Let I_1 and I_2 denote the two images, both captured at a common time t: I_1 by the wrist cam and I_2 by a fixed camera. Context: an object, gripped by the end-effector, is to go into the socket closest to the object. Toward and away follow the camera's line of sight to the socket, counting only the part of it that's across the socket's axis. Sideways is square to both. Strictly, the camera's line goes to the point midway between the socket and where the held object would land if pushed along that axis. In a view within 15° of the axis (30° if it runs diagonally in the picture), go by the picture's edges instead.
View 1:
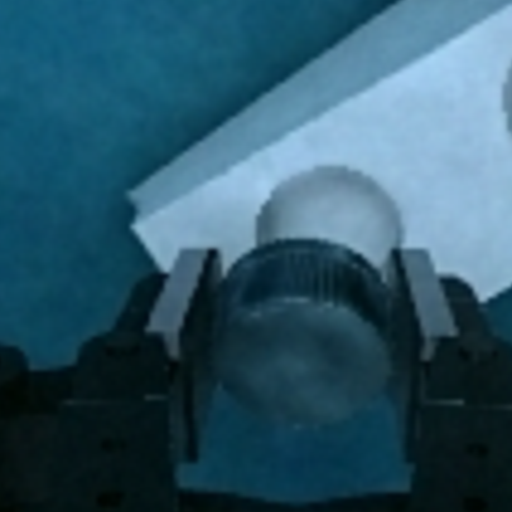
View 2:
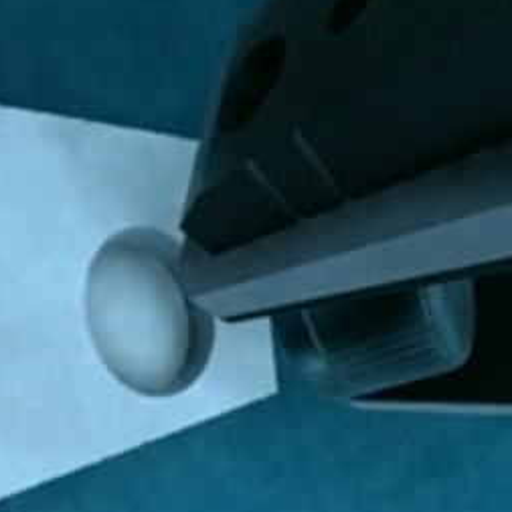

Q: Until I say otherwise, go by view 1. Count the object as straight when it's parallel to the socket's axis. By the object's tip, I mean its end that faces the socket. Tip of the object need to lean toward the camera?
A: No

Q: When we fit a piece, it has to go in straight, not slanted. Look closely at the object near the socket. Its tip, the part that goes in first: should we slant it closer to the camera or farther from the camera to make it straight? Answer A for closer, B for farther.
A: B
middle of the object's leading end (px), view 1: [303, 307]
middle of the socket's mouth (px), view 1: [329, 238]
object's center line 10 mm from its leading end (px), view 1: [302, 345]
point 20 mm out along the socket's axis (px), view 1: [332, 275]
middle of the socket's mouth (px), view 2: [158, 316]
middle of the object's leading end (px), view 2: [319, 294]
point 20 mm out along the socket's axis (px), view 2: [228, 296]
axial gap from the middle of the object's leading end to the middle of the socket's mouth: 33 mm
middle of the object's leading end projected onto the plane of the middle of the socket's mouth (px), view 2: [179, 327]
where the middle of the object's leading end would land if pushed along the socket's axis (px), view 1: [303, 239]
